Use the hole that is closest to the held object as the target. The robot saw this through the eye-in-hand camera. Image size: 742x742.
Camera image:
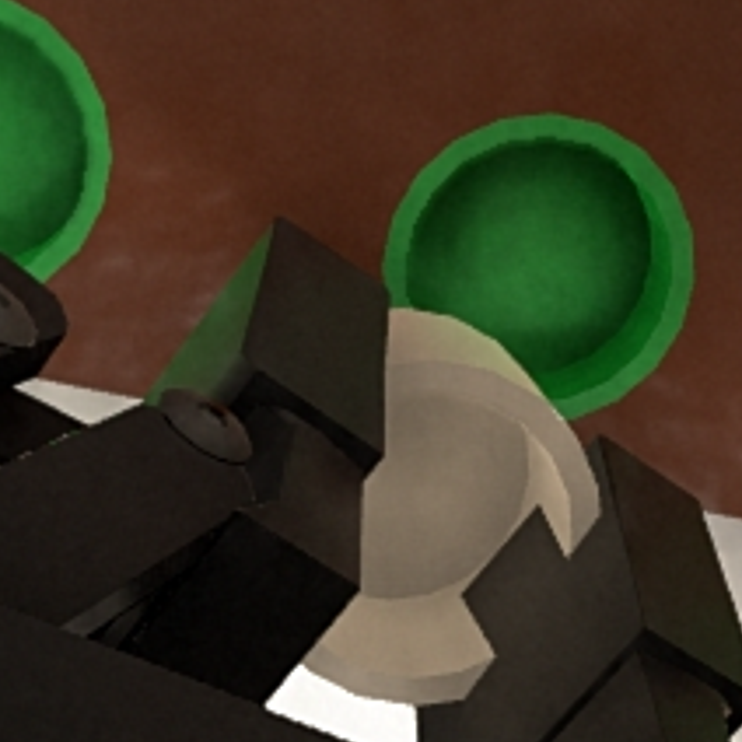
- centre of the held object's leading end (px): (391, 462)
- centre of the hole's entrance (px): (538, 272)
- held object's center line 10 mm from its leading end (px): (413, 514)
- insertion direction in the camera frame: [-0.03, -0.29, 0.96]
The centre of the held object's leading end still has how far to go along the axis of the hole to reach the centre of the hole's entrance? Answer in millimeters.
Unclear when looking along the axis: roughly 27 to 42 mm. A look from the side would help.
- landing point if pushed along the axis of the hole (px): (370, 349)
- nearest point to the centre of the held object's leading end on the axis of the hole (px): (602, 367)
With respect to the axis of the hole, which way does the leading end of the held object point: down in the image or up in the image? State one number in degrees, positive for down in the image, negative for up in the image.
0
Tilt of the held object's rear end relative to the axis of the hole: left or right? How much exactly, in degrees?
4° right
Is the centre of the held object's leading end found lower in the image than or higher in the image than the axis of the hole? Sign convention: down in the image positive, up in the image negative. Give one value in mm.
5.6
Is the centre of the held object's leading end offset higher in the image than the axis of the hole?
no
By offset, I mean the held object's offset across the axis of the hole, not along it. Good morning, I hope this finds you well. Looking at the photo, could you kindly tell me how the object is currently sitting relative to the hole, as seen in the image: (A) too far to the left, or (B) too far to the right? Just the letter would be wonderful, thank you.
A
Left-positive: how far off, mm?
12.1 mm
